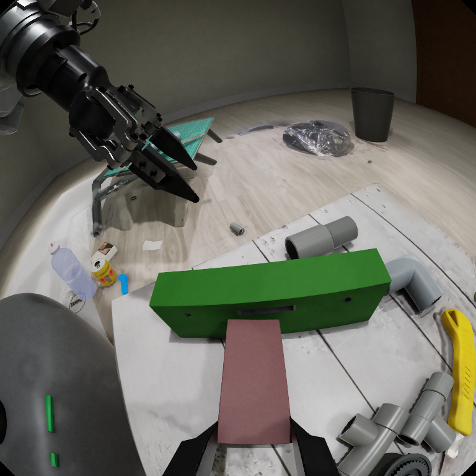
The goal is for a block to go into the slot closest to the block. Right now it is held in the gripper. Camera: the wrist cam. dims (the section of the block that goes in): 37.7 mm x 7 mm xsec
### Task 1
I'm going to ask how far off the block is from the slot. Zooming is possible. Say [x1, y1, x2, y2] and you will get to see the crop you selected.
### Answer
[150, 250, 350, 450]
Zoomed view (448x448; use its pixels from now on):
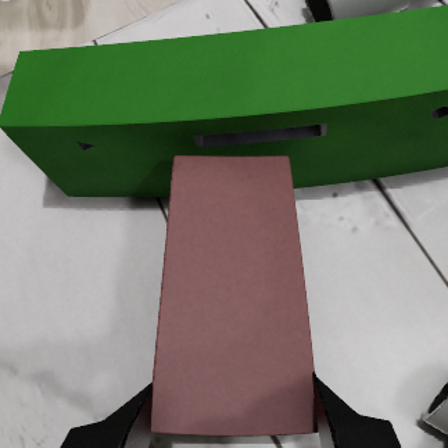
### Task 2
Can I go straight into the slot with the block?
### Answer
Not yet. Swing the block's rear end 5° away from the viewer, pivoting on its leading end. Turn it 12° anticlockwise, as seen from its rear end. Shift the block 9.3 mm to the right and 4.9 mm toward the viewer. Then guide it straight in.
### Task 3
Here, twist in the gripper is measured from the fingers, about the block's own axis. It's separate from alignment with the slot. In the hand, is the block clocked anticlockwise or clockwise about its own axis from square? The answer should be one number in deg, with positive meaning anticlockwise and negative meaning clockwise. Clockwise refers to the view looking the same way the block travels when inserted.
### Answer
-7
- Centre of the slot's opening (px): (260, 136)
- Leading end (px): (231, 160)
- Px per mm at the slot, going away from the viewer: 1.5
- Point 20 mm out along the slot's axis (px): (263, 195)
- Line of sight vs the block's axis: 60°
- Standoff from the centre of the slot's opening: 5.7 mm
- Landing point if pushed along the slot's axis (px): (231, 144)
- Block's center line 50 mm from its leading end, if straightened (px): (231, 317)
